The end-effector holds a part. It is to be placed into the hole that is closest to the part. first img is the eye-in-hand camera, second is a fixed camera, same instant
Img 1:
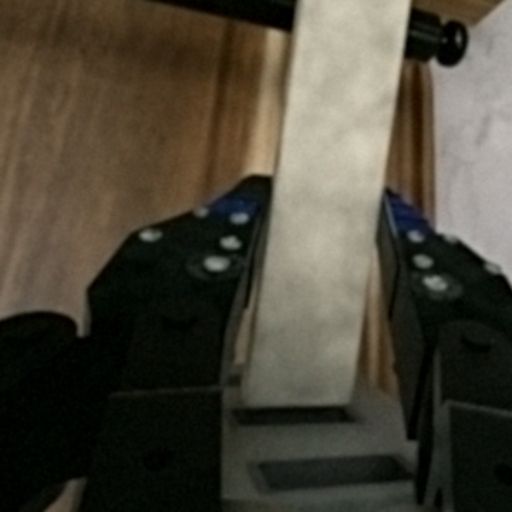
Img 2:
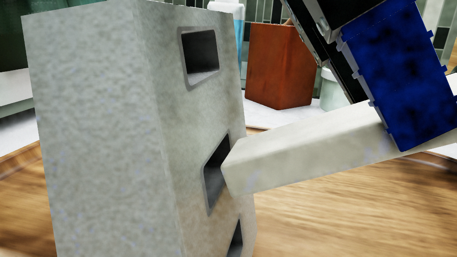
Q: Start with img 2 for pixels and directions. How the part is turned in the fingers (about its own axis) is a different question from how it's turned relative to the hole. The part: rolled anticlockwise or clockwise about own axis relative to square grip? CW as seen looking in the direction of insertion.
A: Anticlockwise
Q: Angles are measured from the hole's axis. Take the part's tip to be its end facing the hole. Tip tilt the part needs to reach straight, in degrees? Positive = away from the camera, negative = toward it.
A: -3.2°
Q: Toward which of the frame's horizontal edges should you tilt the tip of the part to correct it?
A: Toward the top edge
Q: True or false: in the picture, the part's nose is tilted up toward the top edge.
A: False
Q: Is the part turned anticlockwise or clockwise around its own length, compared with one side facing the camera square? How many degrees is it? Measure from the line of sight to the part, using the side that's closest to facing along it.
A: Anticlockwise, 16.3°
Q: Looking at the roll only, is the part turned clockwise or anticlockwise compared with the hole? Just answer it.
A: Clockwise
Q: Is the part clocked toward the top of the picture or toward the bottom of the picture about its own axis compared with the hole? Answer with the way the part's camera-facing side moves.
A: Up
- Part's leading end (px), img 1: (295, 396)
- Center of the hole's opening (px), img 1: (294, 415)
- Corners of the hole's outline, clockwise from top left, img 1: (231, 409), (341, 406), (358, 422), (239, 426)
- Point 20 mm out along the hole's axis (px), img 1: (304, 339)
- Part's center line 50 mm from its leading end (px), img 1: (321, 222)
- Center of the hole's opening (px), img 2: (220, 166)
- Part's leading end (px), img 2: (233, 166)
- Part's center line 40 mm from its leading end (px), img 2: (354, 132)
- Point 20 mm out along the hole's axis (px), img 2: (278, 165)
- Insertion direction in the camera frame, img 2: [-0.97, 0.05, 0.25]
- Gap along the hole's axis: 4.9 mm
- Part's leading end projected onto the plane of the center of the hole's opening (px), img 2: (220, 166)
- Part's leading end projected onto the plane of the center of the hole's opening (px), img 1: (293, 415)
